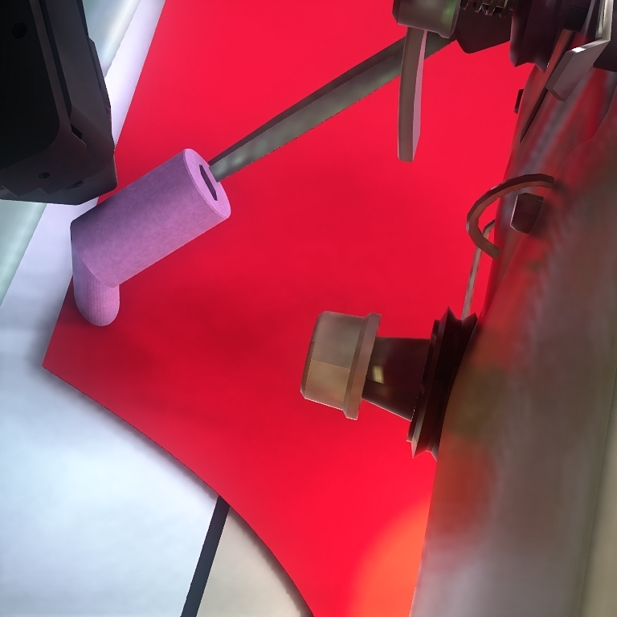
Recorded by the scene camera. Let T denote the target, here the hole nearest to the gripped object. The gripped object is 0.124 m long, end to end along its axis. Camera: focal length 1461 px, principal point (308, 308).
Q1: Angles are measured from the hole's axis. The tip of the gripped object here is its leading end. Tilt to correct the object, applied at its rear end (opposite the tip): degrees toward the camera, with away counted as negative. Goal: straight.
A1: 8°

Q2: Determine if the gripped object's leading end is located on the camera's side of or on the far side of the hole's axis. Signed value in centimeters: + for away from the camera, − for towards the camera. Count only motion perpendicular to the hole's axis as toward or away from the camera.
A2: 0.16

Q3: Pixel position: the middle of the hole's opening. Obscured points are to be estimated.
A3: (208, 182)

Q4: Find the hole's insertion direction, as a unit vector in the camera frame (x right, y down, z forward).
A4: [-0.83, 0.49, 0.25]

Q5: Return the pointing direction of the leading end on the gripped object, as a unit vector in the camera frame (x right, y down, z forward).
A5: [-0.85, 0.51, 0.12]

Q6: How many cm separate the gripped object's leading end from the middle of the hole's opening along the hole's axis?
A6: 0.19 cm

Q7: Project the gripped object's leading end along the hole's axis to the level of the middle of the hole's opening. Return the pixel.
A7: (206, 176)
